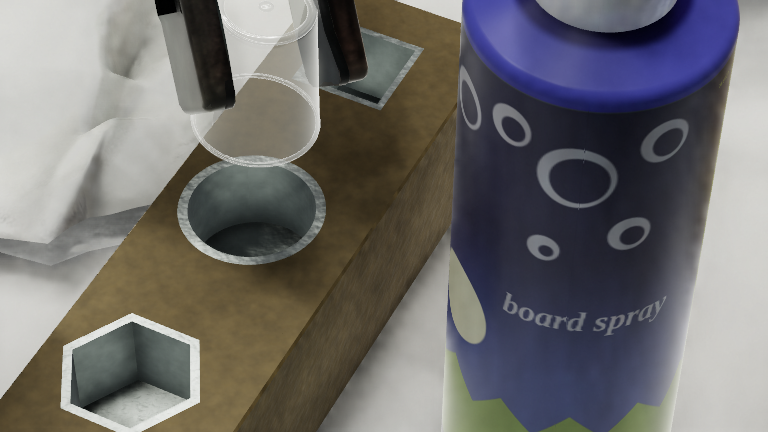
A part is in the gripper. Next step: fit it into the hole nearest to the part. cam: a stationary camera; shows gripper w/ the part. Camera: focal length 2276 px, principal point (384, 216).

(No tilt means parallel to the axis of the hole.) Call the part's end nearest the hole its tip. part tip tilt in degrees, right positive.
-6

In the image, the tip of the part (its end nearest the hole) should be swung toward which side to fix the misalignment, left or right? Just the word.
right

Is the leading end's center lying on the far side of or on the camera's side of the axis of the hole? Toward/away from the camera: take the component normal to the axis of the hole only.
Camera's side

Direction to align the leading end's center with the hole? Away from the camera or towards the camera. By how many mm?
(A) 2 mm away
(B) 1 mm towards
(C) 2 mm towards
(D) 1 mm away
A

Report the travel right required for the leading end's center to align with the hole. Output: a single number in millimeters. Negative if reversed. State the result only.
-2

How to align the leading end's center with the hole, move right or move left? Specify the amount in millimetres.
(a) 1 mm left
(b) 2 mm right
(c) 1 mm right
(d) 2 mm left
d
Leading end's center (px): (255, 120)
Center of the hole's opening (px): (251, 208)
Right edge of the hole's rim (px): (315, 205)
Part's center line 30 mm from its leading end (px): (265, 16)
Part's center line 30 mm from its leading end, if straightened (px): (250, 15)
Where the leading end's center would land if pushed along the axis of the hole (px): (259, 216)
